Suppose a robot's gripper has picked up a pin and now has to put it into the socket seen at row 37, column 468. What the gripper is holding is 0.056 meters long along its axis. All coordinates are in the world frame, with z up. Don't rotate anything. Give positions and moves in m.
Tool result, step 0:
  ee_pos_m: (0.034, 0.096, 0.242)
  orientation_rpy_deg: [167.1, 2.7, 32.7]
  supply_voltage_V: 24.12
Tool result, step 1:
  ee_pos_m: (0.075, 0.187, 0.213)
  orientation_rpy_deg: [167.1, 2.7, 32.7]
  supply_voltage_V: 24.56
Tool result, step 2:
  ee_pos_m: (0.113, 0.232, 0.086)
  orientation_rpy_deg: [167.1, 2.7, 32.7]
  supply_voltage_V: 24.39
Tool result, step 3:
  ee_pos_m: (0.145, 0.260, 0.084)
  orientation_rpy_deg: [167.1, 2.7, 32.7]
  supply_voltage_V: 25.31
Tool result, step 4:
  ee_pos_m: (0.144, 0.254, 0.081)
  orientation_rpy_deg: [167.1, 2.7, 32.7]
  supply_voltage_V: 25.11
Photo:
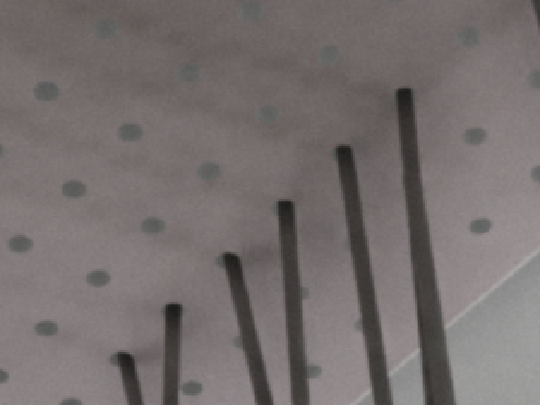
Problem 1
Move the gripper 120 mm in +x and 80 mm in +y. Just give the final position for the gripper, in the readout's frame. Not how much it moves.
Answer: (0.264, 0.334, 0.081)
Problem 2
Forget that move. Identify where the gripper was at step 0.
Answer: (0.034, 0.096, 0.242)
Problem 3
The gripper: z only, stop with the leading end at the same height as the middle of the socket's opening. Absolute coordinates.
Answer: (0.144, 0.254, 0.062)
